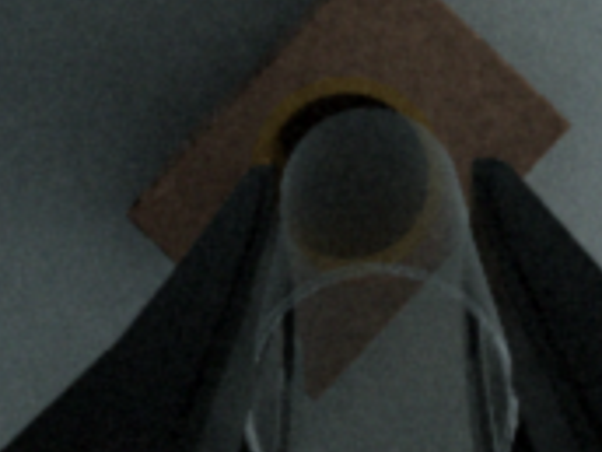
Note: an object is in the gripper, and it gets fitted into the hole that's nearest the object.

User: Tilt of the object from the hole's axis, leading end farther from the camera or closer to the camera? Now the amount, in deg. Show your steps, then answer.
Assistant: If it were straight, the object would be seen about 20° from end-on
It's seen about 23° from end-on
Its back end leans 23 - 20 = 3° farther from the camera, so its leading end points closer to the camera
Answer: 3° closer
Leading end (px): (369, 196)
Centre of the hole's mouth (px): (347, 175)
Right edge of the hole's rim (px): (429, 174)
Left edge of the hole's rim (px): (265, 177)
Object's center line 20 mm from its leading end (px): (373, 274)
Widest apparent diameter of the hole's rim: 167 px
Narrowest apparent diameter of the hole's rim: 162 px
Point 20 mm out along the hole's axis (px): (346, 229)
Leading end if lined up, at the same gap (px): (346, 208)
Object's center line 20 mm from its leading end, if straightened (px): (374, 263)
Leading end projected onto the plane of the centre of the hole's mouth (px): (368, 165)
